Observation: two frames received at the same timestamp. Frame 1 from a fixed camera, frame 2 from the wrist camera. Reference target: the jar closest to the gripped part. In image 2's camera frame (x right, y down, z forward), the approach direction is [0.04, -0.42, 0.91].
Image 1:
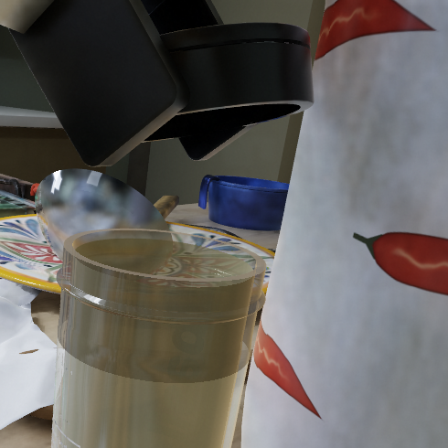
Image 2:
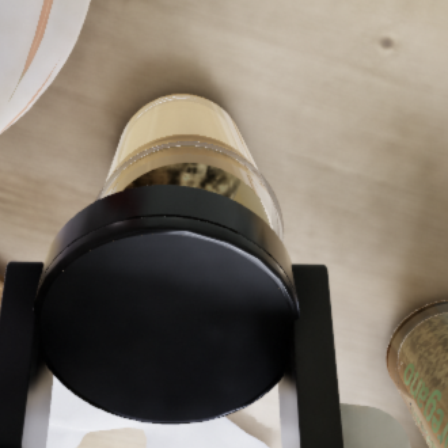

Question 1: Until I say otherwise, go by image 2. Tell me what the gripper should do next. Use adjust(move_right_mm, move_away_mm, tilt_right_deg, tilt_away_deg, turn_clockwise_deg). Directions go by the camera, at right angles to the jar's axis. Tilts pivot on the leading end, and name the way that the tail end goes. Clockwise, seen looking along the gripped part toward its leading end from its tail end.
adjust(4.3, 0.3, 2, -15, 0)
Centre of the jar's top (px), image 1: [164, 251]
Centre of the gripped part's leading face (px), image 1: [188, 126]
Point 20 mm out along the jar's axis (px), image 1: [175, 158]
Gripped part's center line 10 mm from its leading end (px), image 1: [184, 76]
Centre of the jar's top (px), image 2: [186, 250]
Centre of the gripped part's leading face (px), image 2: [167, 294]
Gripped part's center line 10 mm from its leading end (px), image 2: [165, 327]
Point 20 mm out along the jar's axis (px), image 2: [188, 283]
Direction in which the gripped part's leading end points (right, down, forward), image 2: [0.07, -0.65, 0.76]
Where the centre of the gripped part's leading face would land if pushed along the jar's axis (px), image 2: [167, 249]
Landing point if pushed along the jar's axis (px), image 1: [172, 247]
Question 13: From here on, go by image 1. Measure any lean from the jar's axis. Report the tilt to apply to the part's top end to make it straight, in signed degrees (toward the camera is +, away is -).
+8°
